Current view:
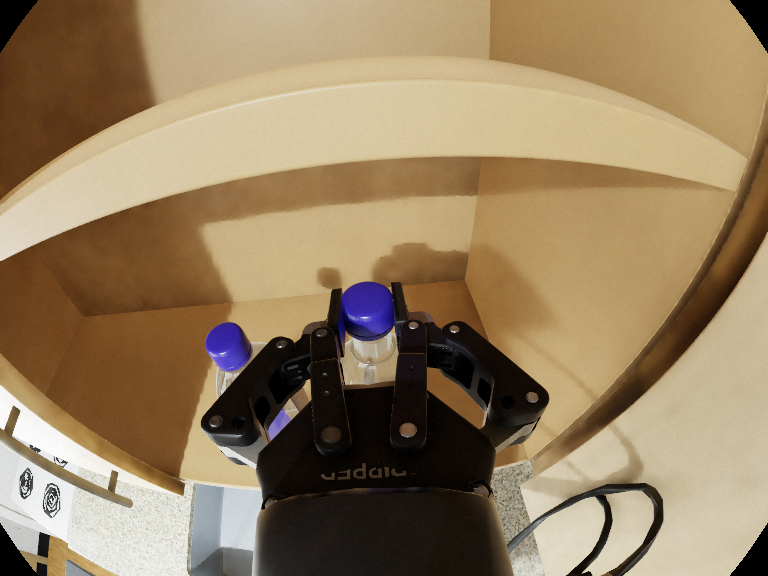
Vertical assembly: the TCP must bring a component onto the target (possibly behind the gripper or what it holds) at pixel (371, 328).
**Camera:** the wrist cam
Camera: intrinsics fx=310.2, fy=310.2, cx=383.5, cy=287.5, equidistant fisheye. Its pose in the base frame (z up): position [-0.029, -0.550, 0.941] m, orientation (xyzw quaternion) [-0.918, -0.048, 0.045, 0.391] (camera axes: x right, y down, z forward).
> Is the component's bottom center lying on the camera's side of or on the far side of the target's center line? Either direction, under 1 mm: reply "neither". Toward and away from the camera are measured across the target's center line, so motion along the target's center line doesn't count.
camera's side
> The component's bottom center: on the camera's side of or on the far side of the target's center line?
camera's side
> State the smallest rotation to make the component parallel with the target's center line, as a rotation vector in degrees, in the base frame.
[0, 0, 0]
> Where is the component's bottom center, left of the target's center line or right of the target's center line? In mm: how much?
left, 0.6 mm
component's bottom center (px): (369, 320)
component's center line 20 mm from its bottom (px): (366, 296)
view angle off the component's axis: 41 degrees
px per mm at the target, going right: 1.6
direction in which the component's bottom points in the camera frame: [0.05, 0.73, 0.68]
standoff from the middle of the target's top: 13.0 mm
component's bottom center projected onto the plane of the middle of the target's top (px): (370, 334)
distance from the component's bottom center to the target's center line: 4.6 mm
